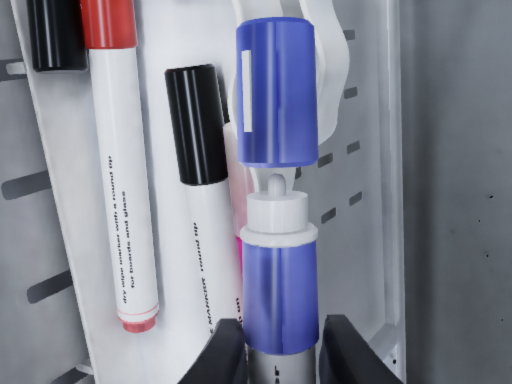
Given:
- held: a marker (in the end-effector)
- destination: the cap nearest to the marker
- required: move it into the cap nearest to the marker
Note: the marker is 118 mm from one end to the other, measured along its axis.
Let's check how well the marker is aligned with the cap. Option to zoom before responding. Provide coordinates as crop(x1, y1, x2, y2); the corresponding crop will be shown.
crop(140, 74, 450, 384)
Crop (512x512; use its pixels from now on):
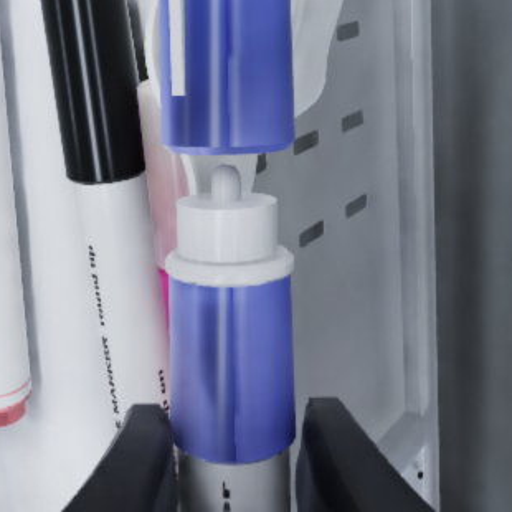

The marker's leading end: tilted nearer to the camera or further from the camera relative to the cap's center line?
nearer

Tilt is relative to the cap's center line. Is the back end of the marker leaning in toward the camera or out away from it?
away

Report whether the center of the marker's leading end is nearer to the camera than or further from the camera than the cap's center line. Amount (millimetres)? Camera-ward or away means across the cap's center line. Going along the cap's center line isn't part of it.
Hard to tell from this view: probably between 1.0 mm nearer and 10.0 mm further. I'd look again from closer, or from another side.

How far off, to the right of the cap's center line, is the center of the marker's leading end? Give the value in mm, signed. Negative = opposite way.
-0.4

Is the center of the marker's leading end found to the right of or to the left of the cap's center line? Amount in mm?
left, 0.4 mm
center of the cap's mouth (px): (228, 149)
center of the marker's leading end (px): (225, 163)
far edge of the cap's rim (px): (228, 144)
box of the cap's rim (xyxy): [172, 144, 284, 154]
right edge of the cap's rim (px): (285, 148)
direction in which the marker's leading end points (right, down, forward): [-0.03, -0.98, -0.17]
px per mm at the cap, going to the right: 7.6
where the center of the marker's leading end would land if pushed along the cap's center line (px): (225, 149)
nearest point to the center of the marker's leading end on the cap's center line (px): (228, 164)
